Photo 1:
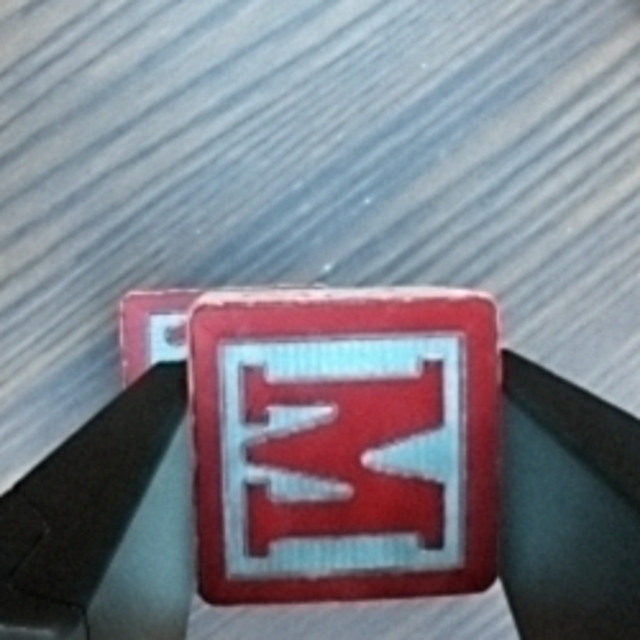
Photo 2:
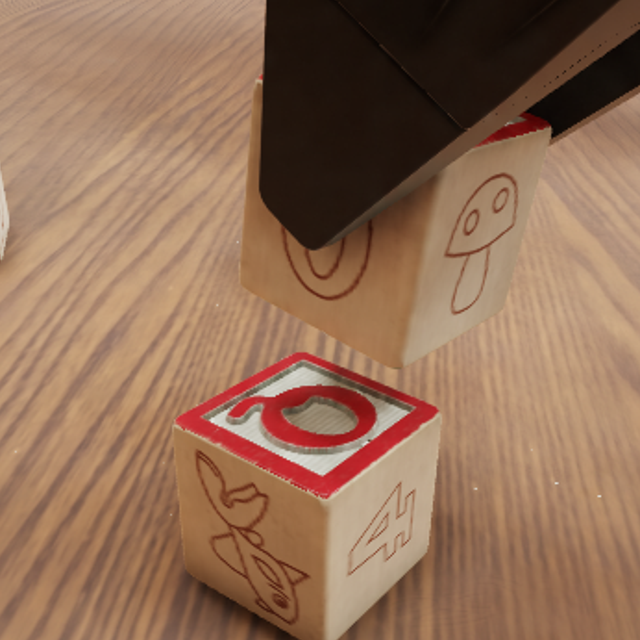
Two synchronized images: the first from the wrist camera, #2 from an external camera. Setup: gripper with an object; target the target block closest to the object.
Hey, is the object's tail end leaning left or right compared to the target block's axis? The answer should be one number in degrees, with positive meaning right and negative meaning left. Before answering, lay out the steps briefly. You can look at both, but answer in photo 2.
Leading end at (376,298)
10 mm back along its center line: (387,238)
If it were straight, that would be at (379,236)
The difference has a component of 7.5 px right
At about 6.86 px/mm, that's 7.5 / 6.86 = 1.1 mm
Its tail end leans asin(1.1 / 10) = 6° that way, so its leading end points left
Answer: +6
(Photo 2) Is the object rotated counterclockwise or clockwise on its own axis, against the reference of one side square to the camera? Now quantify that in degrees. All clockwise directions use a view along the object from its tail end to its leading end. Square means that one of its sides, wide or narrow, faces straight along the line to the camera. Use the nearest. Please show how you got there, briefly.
Across its leading end, its midline runs from (301,260) to (456,339)
Square to the camera, that would run from (278,279) to (471,317)
So it's rolled about 33° clockwise
Answer: clockwise, 33°
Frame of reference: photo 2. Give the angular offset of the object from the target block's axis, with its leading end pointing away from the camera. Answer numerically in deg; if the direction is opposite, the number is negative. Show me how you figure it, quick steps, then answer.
Leading end at (376,298)
10 mm back along its center line: (387,238)
If it were straight, that would be at (379,236)
The difference has a component of 1.0 px closer to the camera
At about 2.56 px/mm, that's 1.0 / 2.56 = 0.4 mm
Its tail end leans asin(0.4 / 10) = 2° that way, so its leading end points farther from the camera
Answer: +2
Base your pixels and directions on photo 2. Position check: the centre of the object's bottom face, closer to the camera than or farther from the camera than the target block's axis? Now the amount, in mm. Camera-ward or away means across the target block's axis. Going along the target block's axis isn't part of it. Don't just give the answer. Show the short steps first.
Leading end at (376,298), target block at (311,414)
Gap along the axis ≈ 15.9 mm
Pushed straight on, it lands at (371,387)
Its miss has a component of 28.5 px farther from the camera
Scale that way ≈ 3.37 px/mm
Offset = 28.5 / 3.37 = 8.5 mm
Answer: farther, 8.5 mm
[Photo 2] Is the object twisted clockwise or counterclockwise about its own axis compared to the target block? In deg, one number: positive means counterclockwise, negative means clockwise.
-1
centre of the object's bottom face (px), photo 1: (322,410)
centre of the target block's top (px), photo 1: (229,394)
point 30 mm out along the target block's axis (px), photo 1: (216,399)
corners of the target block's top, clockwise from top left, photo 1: (118,291), (331,281), (341,496), (126,505)
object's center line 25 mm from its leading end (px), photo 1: (343,445)
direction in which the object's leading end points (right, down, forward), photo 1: [0.00, -0.03, 1.00]
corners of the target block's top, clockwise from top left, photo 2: (165,420), (300,346), (447,408), (326,501)
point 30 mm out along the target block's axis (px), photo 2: (313,226)
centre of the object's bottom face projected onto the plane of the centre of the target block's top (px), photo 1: (317,406)
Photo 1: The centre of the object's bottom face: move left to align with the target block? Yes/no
yes
